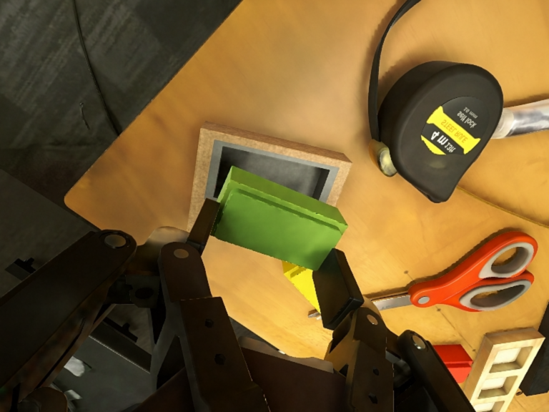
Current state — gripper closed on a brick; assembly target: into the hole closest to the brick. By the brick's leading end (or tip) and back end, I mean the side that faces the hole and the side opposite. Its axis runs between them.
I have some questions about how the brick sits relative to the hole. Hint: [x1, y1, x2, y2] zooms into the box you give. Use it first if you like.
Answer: [150, 70, 400, 320]
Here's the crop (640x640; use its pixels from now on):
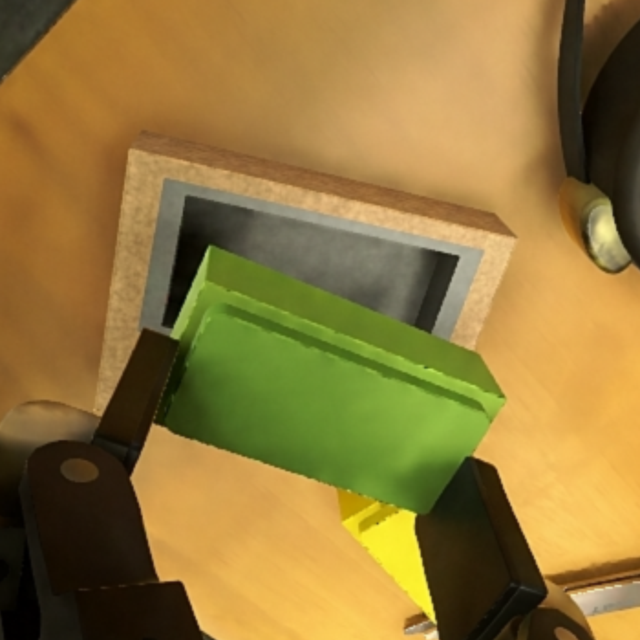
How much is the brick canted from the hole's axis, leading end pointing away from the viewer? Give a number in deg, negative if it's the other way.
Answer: 1
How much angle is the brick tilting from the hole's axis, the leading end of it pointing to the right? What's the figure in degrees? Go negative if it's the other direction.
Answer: 0
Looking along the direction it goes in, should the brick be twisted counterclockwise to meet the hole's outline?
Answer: Yes.
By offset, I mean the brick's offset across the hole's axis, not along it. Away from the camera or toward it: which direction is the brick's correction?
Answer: Toward the camera.
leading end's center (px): [319, 362]
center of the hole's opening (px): [309, 291]
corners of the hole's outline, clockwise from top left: [184, 194], [460, 255], [417, 375], [161, 326]
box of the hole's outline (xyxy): [161, 194, 460, 375]
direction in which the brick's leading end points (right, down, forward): [-0.08, -0.46, 0.89]
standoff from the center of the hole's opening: 22.3 mm
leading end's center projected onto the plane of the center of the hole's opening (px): [312, 318]
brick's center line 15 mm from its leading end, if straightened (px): [325, 399]
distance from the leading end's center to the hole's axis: 7.1 mm
